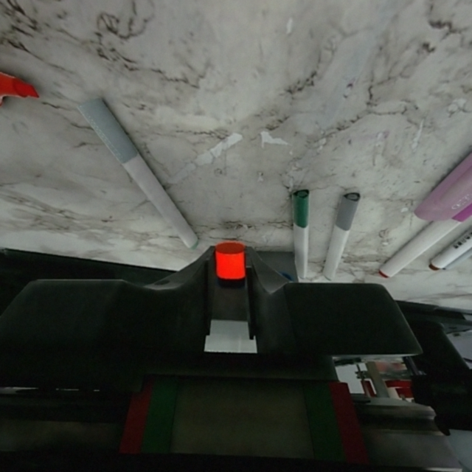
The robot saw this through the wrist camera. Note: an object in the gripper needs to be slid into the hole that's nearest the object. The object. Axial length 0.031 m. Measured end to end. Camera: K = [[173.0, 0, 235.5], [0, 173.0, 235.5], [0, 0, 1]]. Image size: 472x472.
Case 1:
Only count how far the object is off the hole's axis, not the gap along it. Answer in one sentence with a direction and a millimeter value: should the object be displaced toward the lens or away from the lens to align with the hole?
It should be displaced 3.5 mm toward the lens.
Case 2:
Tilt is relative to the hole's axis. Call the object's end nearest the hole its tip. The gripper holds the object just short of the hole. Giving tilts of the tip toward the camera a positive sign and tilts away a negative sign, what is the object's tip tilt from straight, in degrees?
+6.9°
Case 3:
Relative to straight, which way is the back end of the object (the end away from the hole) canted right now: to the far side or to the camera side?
Far side
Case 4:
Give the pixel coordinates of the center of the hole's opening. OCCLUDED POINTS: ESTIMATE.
(232, 279)
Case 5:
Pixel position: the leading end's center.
(231, 271)
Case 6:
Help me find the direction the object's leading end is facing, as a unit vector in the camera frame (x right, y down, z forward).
[0.03, 0.76, 0.65]
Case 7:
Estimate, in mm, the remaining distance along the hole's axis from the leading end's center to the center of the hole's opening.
8.7 mm
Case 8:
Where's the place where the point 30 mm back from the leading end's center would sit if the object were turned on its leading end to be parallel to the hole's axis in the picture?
(229, 251)
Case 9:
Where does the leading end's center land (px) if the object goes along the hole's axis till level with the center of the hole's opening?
(232, 276)
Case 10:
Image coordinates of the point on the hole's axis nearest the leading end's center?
(231, 274)
